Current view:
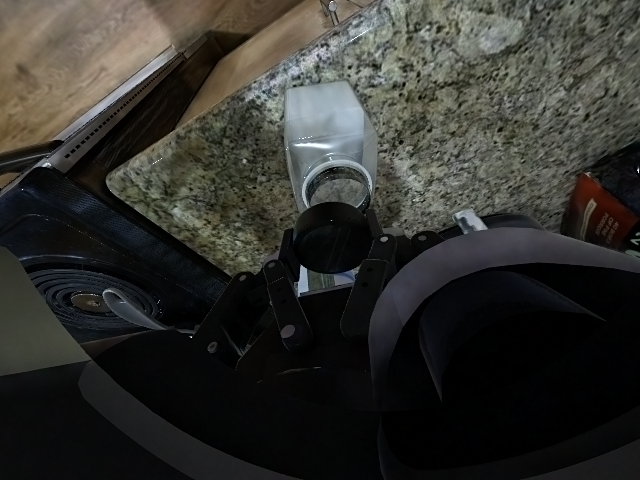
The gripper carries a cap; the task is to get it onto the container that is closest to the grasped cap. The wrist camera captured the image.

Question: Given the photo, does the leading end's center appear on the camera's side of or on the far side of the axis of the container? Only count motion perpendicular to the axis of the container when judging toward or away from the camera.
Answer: far side
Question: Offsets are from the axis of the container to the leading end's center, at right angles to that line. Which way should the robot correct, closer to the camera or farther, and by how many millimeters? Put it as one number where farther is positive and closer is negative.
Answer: -9 mm
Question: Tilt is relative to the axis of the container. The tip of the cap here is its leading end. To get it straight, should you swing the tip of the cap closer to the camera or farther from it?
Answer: closer
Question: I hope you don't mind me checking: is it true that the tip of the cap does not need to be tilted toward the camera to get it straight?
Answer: No
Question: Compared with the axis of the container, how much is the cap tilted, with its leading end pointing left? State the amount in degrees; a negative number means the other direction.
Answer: -3
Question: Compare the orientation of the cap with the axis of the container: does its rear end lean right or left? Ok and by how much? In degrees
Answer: 3° left
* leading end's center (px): (330,231)
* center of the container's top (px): (340,204)
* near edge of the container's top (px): (335,177)
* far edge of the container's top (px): (344,227)
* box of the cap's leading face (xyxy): [293, 201, 368, 255]
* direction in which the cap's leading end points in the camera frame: [-0.04, -0.71, 0.71]
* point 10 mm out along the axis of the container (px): (342,213)
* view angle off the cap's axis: 43°
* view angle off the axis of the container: 41°
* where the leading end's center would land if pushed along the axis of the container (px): (328,216)
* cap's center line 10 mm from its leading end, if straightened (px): (332,241)
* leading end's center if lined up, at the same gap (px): (343,219)
